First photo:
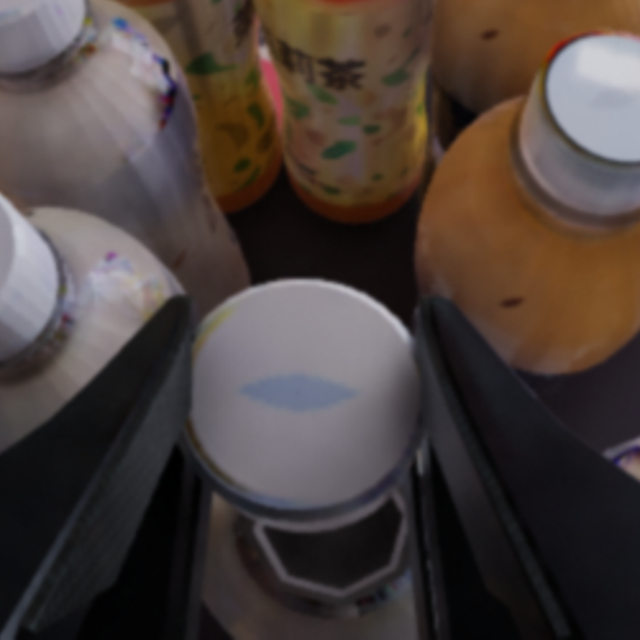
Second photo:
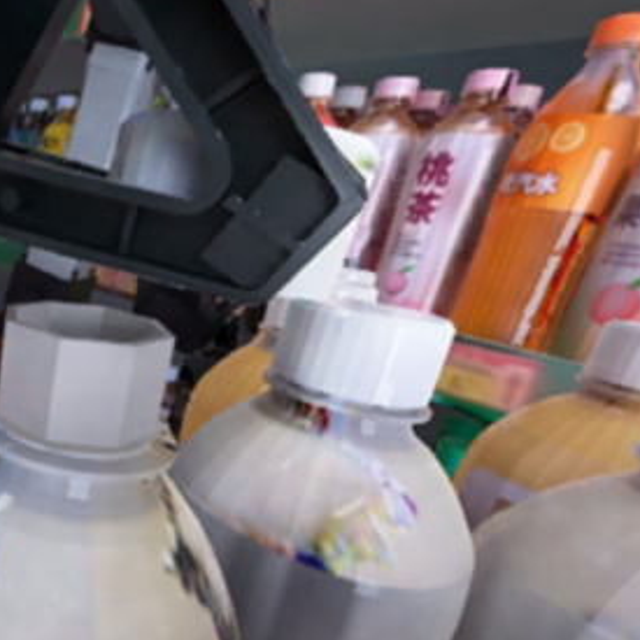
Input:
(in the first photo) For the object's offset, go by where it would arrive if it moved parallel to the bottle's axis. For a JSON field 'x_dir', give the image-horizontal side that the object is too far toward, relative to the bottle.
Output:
left

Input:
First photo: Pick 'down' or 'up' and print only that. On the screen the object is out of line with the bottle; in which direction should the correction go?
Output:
down

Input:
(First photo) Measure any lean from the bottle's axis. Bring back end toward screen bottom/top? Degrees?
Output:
Toward screen bottom, 3°

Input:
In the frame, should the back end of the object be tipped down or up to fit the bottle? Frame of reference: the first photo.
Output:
down
